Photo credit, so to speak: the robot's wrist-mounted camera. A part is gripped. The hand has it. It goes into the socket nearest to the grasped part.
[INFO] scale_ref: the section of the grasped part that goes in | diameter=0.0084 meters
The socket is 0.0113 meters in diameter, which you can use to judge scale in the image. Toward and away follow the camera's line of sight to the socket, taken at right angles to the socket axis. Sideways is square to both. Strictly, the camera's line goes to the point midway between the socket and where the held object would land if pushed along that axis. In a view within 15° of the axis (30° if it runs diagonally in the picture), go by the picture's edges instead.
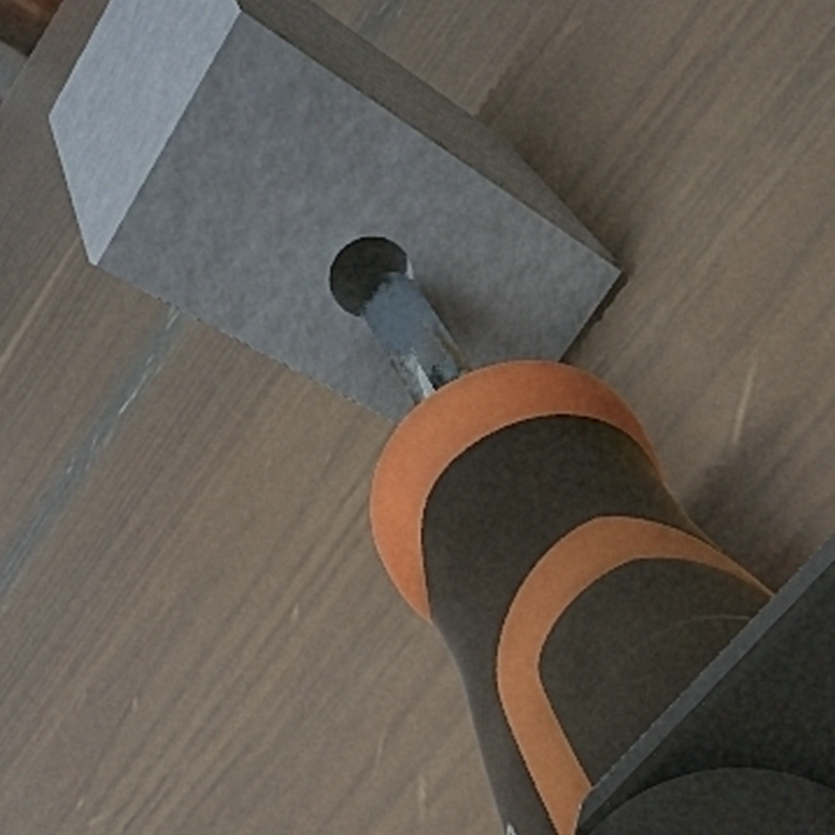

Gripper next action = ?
Shift the part 3 mm closer to the camera. Then slide it straight in.
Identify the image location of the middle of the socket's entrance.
(371, 277)
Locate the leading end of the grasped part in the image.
(390, 301)
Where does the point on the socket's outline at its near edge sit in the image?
(349, 242)
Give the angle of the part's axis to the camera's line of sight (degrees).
29
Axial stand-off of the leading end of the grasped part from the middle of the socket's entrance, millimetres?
1 mm
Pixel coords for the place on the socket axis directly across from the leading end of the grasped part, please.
(373, 282)
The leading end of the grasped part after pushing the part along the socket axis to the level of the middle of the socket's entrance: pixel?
(387, 297)
